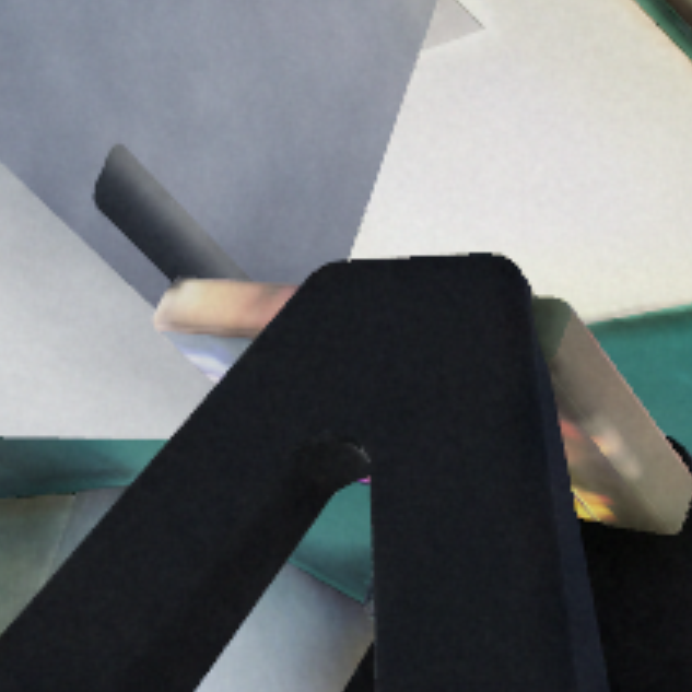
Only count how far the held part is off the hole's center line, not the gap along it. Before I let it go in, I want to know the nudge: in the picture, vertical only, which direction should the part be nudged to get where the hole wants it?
Up
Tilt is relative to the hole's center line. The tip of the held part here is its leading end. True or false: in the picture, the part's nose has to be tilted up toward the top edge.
False
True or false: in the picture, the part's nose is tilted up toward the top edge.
True
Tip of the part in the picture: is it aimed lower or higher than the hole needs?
higher
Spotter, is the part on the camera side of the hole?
Yes
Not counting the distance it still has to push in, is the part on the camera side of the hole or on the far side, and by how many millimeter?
On the camera side, 2.4 mm.
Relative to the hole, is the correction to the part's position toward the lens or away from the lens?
Away from the lens
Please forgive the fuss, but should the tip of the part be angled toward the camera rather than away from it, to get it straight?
Yes
